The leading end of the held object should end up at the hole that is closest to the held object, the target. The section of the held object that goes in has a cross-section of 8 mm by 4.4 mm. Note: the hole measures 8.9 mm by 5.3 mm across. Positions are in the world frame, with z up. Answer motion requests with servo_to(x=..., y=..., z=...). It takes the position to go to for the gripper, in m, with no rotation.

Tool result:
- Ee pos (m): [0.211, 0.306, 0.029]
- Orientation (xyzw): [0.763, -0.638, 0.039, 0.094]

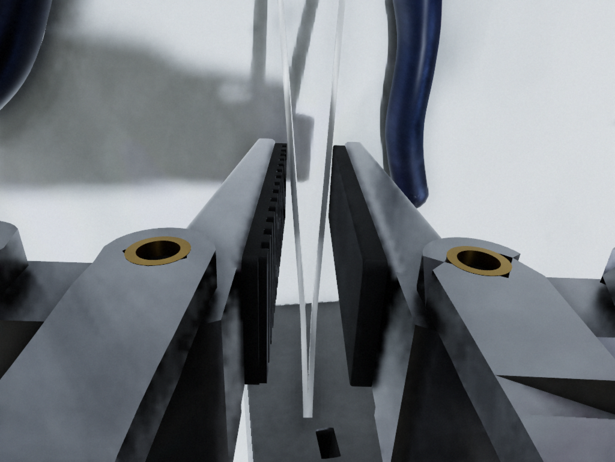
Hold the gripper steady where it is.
servo_to(x=0.211, y=0.306, z=0.029)
